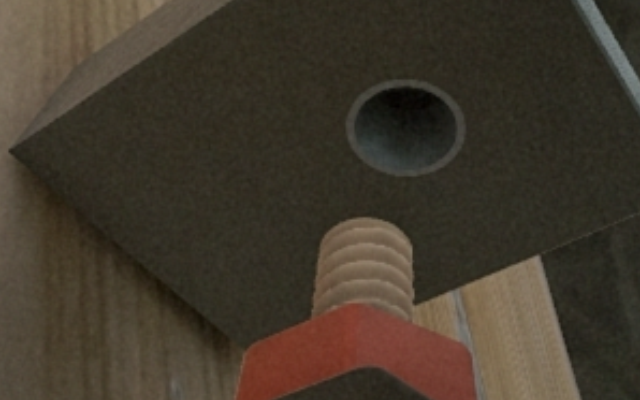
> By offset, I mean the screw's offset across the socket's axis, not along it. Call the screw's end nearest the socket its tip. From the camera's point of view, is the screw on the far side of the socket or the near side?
The near side

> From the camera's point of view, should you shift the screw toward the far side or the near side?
The far side

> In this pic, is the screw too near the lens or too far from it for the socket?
Too near

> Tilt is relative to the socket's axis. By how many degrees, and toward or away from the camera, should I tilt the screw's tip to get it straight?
3.2 degrees, toward the camera.

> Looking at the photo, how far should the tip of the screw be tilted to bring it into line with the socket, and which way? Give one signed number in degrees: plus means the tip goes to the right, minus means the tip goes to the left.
2.6°

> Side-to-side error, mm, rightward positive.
-4.4 mm
